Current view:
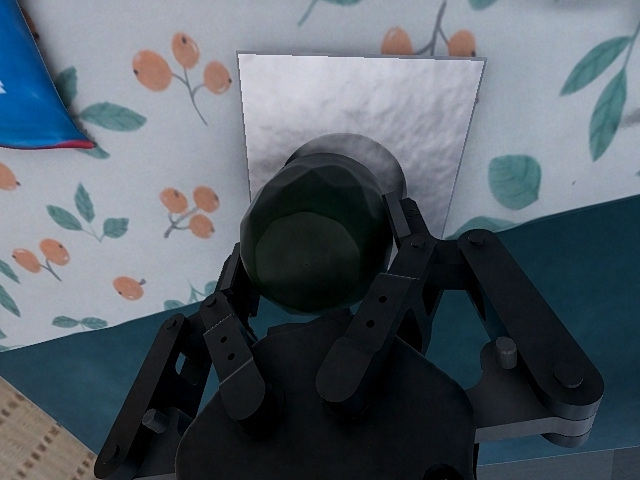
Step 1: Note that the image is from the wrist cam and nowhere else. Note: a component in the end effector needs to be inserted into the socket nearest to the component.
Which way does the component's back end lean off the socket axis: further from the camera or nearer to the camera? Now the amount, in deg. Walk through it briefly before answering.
Leading end at (324, 218)
50 mm back along its center line: (312, 247)
If it were straight, that would be at (320, 264)
The difference has a component of 15.3 px nearer to the camera
At about 1.8 px/mm, that's 15.3 / 1.8 = 8.5 mm
Its back end leans asin(8.5 / 50) = 10° that way, so its leading end points further from the camera
Answer: nearer, 10°
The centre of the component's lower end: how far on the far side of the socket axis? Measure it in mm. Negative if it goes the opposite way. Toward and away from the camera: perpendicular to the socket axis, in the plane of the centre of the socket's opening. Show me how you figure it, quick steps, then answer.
Leading end at (324, 218), socket at (340, 199)
Gap along the axis ≈ 9.5 mm
Pushed straight in, it lands at (324, 212)
Its miss has a component of 12.8 px further from the camera
Scale that way ≈ 1.46 px/mm
Offset = 12.8 / 1.46 = 8.8 mm
Answer: 8.8
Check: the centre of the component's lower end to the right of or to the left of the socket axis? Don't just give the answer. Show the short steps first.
Leading end at (324, 218), socket at (340, 199)
Gap along the axis ≈ 9.5 mm
Pushed straight in, it lands at (324, 212)
Its miss has a component of 15.7 px to the left
Scale that way ≈ 1.59 px/mm
Offset = 15.7 / 1.59 = 9.9 mm
Answer: left
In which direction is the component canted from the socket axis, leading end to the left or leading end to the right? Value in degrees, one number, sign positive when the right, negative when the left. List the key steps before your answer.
Leading end at (324, 218)
50 mm back along its center line: (312, 247)
If it were straight, that would be at (320, 264)
The difference has a component of 8.0 px to the left
At about 2.13 px/mm, that's 8.0 / 2.13 = 3.8 mm
Its back end leans asin(3.8 / 50) = 4° that way, so its leading end points to the right
Answer: 4
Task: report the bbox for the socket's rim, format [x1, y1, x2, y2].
[277, 133, 406, 254]
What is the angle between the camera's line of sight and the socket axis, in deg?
22°
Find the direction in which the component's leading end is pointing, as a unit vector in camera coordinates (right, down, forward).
[0.12, -0.34, 0.93]
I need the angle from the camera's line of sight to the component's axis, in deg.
17°
